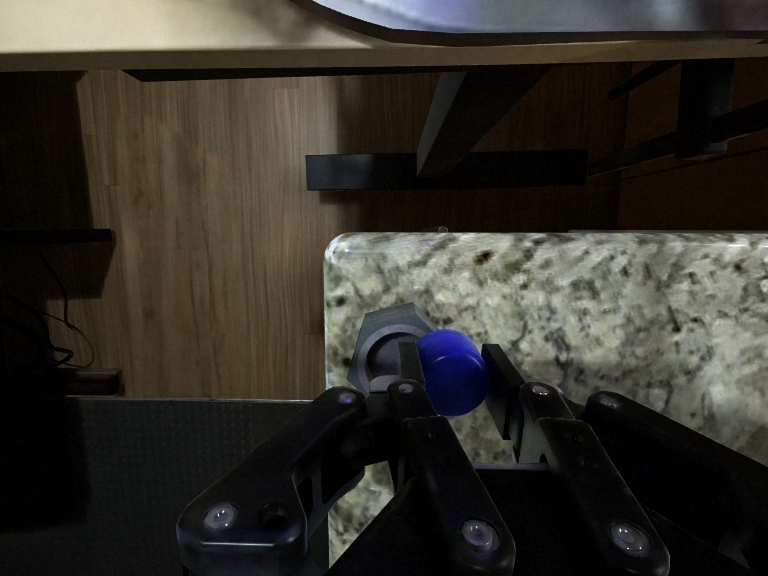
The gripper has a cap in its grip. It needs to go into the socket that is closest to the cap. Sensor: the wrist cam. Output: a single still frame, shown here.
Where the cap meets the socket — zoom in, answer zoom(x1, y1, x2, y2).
zoom(370, 250, 630, 510)
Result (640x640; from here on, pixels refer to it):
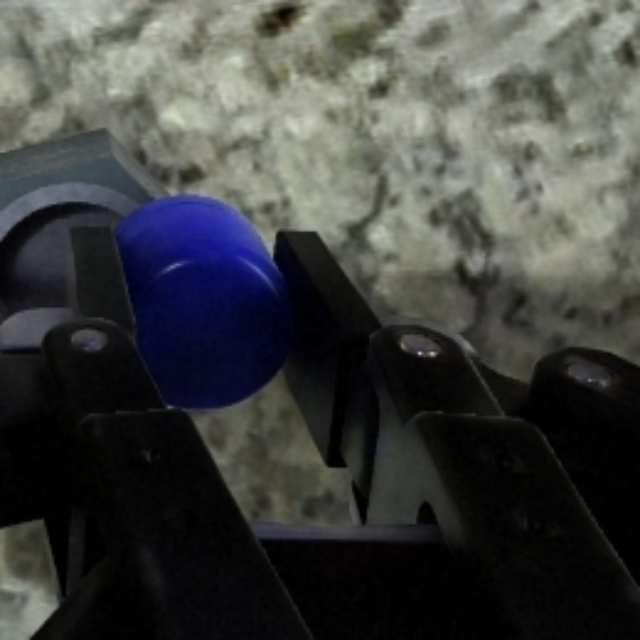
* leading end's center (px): (182, 274)
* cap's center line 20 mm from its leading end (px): (203, 329)
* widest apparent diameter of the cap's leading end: 171 px
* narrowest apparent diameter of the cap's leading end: 154 px
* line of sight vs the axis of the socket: 20°
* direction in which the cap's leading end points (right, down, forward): [-0.02, -0.26, 0.97]
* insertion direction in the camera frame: [0.02, -0.15, 0.99]
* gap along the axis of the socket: 3.6 mm
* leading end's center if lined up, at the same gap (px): (75, 293)
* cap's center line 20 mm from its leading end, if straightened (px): (199, 315)
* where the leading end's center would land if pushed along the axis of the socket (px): (179, 267)
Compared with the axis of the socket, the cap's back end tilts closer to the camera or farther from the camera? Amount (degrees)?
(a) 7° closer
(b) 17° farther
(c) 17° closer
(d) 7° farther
d
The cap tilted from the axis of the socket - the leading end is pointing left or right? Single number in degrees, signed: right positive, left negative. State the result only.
0
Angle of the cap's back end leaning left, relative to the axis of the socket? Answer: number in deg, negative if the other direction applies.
0
